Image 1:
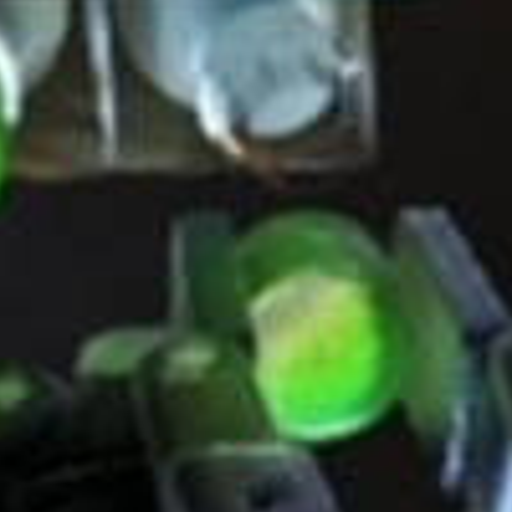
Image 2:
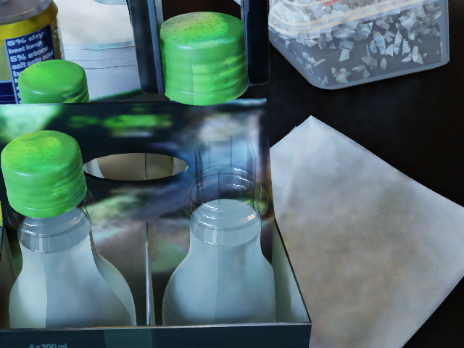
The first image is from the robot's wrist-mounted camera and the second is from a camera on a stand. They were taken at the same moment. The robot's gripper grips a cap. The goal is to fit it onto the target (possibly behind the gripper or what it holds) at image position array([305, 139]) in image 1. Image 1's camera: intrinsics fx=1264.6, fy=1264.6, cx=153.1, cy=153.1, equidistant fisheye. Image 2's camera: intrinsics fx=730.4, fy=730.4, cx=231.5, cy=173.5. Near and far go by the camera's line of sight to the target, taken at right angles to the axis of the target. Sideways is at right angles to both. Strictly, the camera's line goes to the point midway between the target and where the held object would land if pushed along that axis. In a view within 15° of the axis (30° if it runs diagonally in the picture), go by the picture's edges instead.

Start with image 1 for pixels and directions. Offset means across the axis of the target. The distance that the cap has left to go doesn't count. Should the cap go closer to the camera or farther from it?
Closer
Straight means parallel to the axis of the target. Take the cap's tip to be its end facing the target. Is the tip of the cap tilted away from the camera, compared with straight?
Yes
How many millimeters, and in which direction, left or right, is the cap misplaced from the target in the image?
10.1 mm, left
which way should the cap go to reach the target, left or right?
right
